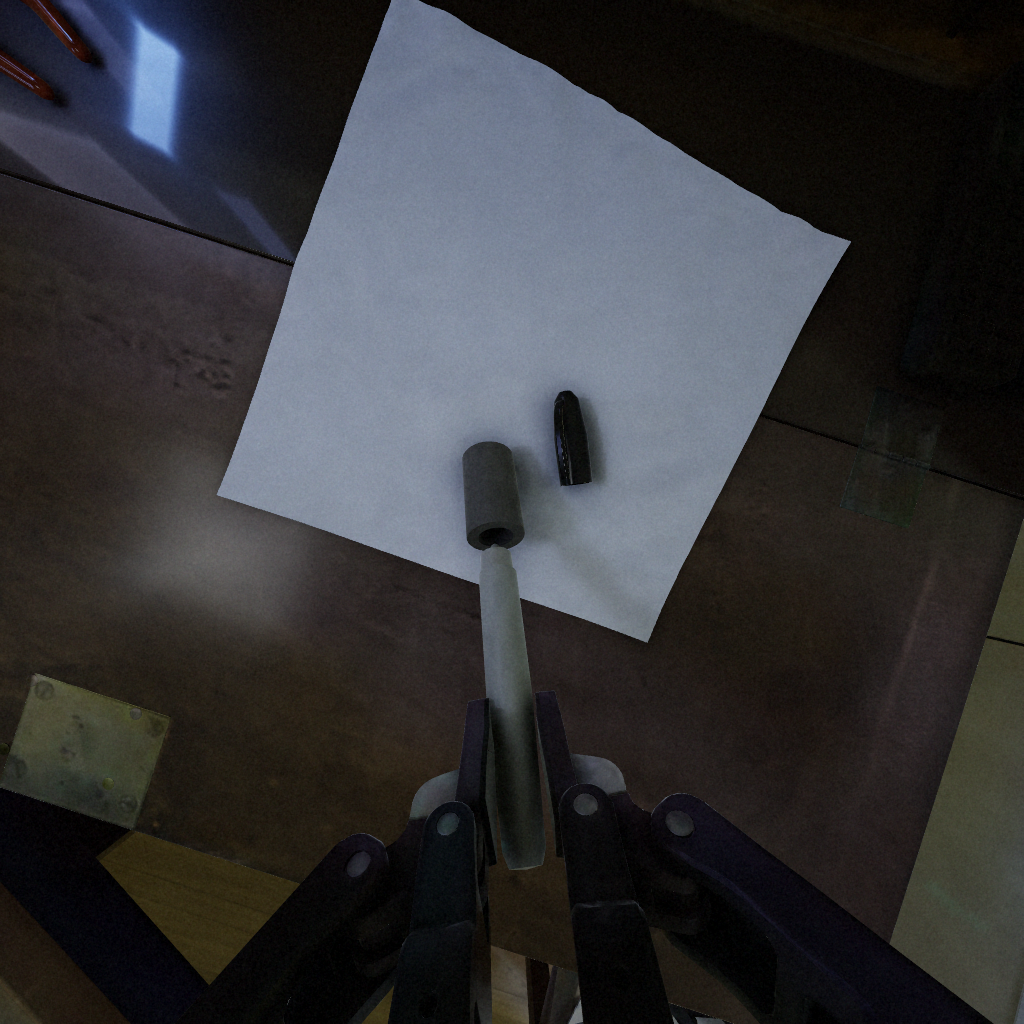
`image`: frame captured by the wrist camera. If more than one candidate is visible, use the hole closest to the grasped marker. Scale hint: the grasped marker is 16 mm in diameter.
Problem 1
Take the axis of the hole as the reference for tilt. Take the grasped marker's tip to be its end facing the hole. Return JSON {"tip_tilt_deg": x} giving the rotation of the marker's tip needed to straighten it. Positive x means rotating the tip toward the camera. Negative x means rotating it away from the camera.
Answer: {"tip_tilt_deg": 7.8}

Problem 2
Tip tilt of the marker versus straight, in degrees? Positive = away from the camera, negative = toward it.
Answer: +7.8°

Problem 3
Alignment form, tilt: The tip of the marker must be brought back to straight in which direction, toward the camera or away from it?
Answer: The tip must be brought back 7.8° toward the camera.

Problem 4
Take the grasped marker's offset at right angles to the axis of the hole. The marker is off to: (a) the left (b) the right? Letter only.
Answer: a

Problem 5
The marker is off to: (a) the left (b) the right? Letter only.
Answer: a

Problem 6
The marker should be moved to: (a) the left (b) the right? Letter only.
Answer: b

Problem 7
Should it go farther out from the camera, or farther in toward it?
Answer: Farther out from the camera, 3.7 mm.
